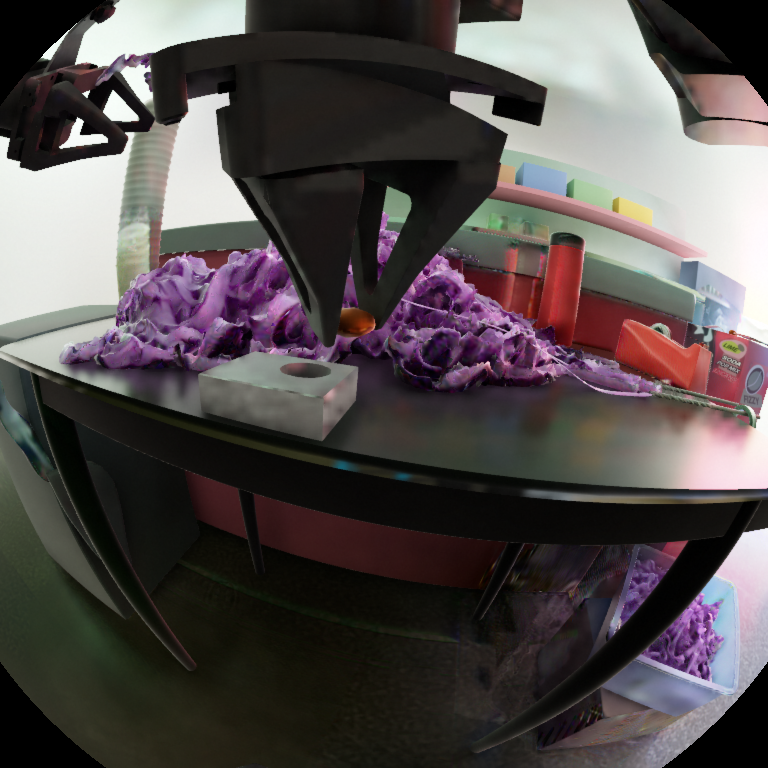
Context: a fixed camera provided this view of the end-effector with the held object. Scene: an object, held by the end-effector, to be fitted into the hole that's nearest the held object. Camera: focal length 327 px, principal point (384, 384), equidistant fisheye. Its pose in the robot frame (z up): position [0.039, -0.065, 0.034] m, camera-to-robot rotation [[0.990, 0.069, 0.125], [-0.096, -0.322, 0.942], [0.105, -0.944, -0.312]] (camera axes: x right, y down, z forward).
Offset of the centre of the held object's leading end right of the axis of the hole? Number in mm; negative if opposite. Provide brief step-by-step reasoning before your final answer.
Bottom at (347, 337), hole at (305, 369)
Gap along the axis ≈ 16.9 mm
Pushed straight in, it lands at (344, 376)
Its miss has a component of 39.2 px right
Scale that way ≈ 2.31 px/mm
Offset = 39.2 / 2.31 = 17.0 mm
=> 17.0
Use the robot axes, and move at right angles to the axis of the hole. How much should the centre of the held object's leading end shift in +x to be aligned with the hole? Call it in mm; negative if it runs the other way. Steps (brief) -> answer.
Move right ≈ -17.0 mm, along [1.00, 0.06, 0.00]
Move away from the camera ≈ 7.5 mm, along [-0.06, 1.00, 0.00]
x: -17.0 × 1.0 + 7.5 × -0.06 = -17.4 mm
=> -17.4
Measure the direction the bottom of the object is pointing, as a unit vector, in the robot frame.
[0.02, 0.04, -1.00]
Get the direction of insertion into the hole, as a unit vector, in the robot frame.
[0.00, 0.00, -1.00]
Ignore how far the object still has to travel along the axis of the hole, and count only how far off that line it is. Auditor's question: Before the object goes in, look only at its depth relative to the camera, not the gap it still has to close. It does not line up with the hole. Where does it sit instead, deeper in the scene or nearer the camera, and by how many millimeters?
Nearer the camera, 7.5 mm
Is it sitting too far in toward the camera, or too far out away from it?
Too far in toward the camera
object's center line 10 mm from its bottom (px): (348, 313)
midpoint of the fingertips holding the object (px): (347, 329)
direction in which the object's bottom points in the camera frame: [-0.09, 0.93, 0.35]
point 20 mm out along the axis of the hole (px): (307, 324)
